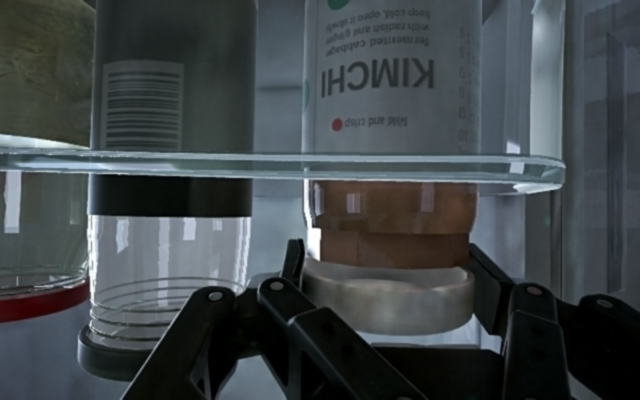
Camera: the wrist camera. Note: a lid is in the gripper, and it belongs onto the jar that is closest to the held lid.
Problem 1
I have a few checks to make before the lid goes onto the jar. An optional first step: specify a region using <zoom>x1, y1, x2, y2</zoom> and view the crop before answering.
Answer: <zoom>260, 110, 550, 400</zoom>
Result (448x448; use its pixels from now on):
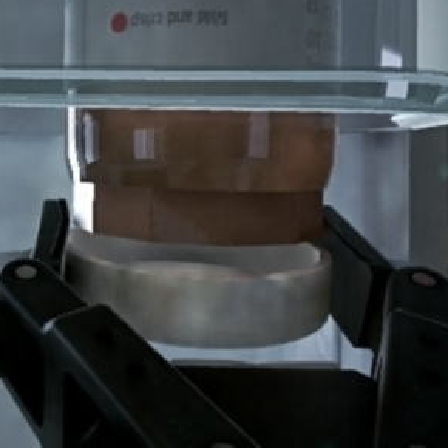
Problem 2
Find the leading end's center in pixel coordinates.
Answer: x=189, y=240
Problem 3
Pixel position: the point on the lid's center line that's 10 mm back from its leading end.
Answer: x=187, y=276
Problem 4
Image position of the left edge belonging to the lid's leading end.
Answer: x=61, y=232
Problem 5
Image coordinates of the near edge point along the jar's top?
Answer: x=192, y=245
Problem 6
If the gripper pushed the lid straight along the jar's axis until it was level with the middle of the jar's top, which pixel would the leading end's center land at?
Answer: x=189, y=225
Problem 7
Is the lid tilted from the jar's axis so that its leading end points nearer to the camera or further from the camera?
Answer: nearer
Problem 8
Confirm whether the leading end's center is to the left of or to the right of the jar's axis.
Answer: left
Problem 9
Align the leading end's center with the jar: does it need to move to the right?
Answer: yes
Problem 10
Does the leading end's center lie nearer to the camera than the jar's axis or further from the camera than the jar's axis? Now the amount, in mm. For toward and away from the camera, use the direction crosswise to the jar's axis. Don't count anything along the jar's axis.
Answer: Can't tell exactly from this view: somewhere between 2.0 mm nearer and 13.0 mm further. A closer look or another angle would help.
